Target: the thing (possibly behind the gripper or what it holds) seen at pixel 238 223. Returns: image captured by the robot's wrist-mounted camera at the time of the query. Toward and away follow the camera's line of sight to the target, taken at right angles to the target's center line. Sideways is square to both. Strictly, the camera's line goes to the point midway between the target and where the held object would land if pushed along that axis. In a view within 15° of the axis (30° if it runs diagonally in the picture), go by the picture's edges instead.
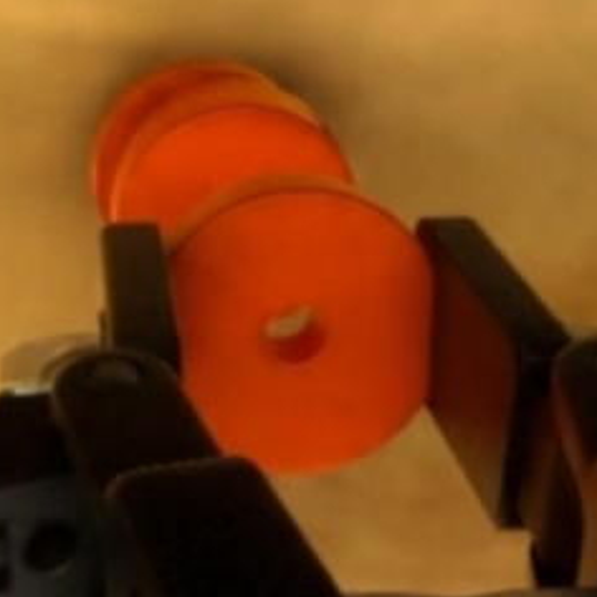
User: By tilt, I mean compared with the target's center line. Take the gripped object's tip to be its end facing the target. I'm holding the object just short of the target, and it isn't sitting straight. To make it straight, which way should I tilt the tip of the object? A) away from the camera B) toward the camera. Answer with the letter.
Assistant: B
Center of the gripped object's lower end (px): (283, 310)
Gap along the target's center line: 32 mm
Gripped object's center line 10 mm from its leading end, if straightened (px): (301, 345)
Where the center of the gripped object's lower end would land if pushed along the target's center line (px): (236, 220)
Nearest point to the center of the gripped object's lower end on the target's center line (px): (286, 313)
